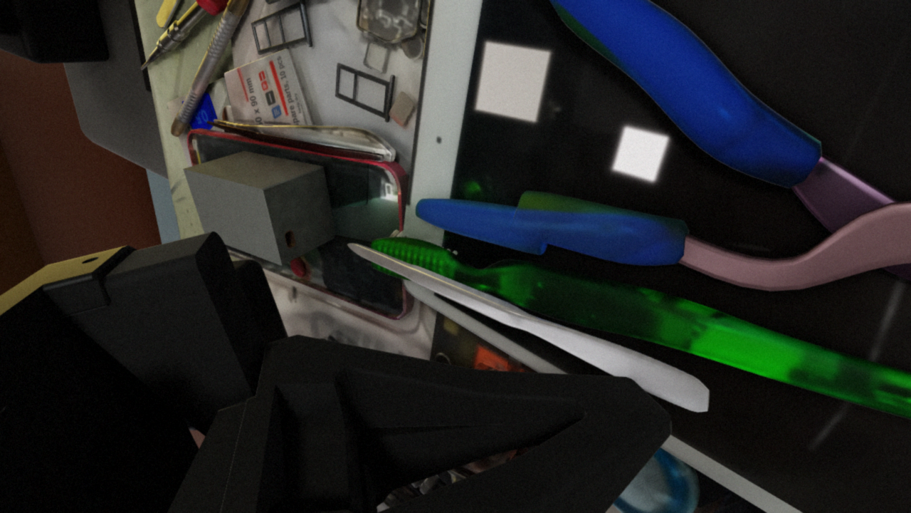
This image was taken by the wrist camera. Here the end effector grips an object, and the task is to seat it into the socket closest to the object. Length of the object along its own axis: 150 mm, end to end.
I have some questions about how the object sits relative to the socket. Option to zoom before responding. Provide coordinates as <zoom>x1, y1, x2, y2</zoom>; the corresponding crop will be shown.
<zoom>250, 120, 430, 300</zoom>
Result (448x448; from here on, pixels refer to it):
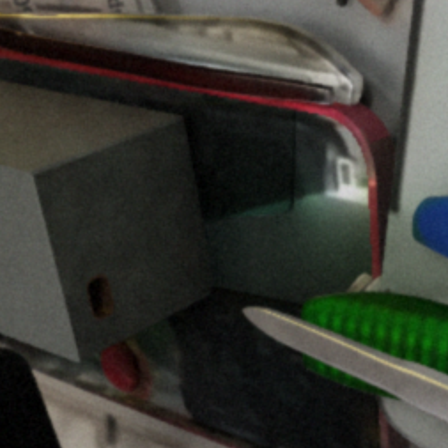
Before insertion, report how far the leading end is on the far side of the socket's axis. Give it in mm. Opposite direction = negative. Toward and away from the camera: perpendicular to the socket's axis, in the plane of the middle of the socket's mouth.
3.9
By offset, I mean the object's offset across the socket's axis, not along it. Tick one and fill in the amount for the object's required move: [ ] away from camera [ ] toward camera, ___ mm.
Toward camera, 3.9 mm
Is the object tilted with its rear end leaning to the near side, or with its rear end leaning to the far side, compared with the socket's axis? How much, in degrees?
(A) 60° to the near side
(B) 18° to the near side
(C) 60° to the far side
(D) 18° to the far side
B
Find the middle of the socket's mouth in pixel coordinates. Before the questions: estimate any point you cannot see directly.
(100, 297)
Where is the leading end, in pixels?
(243, 311)
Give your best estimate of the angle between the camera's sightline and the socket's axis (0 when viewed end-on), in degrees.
40°
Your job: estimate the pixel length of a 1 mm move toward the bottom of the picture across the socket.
5.5
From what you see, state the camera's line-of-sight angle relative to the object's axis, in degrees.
29°
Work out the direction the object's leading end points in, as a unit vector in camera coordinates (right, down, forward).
[-0.62, -0.21, 0.75]
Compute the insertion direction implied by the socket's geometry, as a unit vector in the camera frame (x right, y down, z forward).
[-0.83, -0.23, 0.52]
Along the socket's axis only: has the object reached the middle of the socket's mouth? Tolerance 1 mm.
No
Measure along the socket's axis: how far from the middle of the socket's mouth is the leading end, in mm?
30.6 mm
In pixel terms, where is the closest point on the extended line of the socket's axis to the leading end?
(218, 335)
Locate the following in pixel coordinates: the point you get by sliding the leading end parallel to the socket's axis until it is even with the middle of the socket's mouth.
(126, 274)
